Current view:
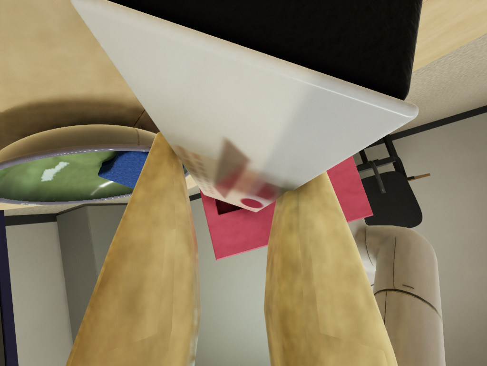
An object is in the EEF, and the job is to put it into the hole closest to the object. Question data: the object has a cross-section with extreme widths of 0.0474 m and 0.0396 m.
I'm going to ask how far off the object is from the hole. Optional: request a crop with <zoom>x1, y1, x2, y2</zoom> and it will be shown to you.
<zoom>110, 0, 410, 300</zoom>
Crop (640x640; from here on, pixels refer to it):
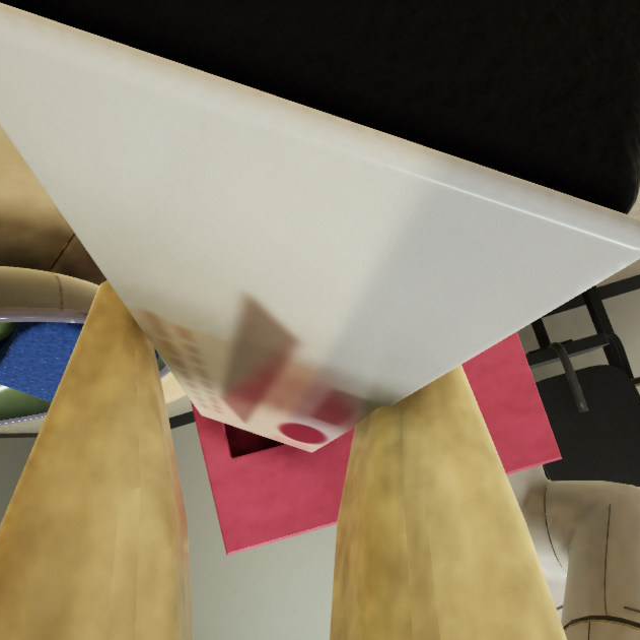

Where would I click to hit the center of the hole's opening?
x=278, y=390

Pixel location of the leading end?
x=271, y=389

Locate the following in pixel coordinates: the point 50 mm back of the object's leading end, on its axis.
x=279, y=351

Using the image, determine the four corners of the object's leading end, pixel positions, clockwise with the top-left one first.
x=233, y=328, x=340, y=364, x=312, y=453, x=199, y=415

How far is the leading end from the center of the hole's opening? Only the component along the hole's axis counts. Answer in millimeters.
Hard to tell from nearly end-on: about 0 to 16 mm. A side view would help.

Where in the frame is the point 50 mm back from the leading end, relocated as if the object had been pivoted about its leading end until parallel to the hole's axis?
x=277, y=360

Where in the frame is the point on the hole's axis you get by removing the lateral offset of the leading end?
x=279, y=389

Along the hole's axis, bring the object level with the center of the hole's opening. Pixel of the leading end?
x=271, y=390

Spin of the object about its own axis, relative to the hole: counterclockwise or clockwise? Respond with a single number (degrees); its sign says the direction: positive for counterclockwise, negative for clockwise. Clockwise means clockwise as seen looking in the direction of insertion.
-33

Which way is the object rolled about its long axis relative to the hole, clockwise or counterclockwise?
Clockwise

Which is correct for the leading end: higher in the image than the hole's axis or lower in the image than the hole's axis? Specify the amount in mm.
Higher, 0.1 mm

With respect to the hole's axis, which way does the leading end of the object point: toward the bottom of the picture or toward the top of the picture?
Down

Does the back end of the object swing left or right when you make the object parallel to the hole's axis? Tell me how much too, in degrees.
Left, 1°

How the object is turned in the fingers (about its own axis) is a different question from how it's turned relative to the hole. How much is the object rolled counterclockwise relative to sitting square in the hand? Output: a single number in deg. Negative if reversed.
-18

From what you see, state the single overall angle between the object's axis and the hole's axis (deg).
3°
